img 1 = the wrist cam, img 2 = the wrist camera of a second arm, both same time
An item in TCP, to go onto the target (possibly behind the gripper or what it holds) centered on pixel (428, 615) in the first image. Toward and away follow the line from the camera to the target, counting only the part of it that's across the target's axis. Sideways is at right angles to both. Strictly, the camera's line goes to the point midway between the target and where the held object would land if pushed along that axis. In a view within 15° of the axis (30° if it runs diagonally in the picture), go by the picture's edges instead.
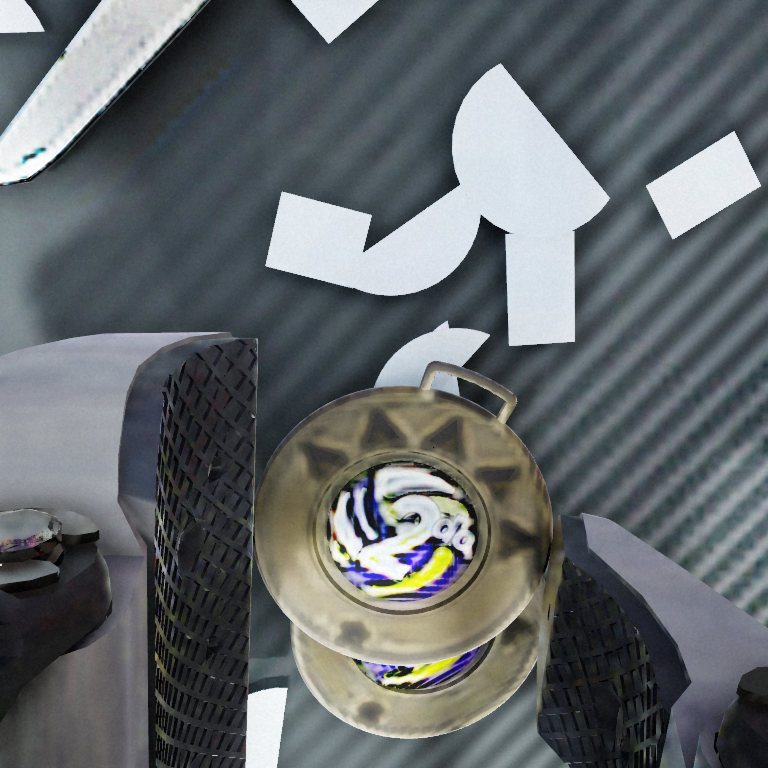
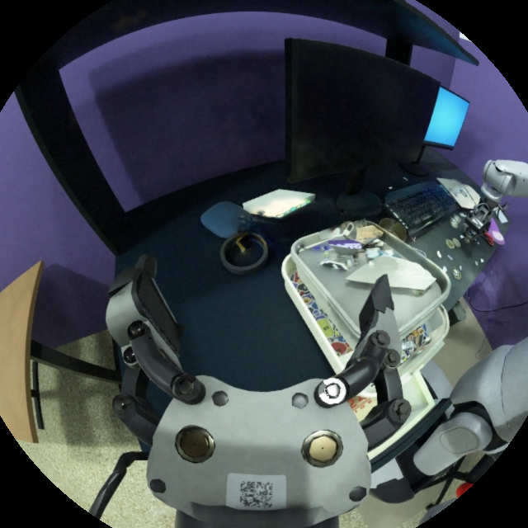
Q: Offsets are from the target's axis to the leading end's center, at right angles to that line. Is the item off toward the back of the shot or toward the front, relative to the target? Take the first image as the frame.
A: Toward the front
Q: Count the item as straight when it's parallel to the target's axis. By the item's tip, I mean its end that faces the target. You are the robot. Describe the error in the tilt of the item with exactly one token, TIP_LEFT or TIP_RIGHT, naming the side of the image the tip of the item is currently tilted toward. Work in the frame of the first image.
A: TIP_RIGHT
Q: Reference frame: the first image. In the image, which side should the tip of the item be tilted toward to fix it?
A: Left
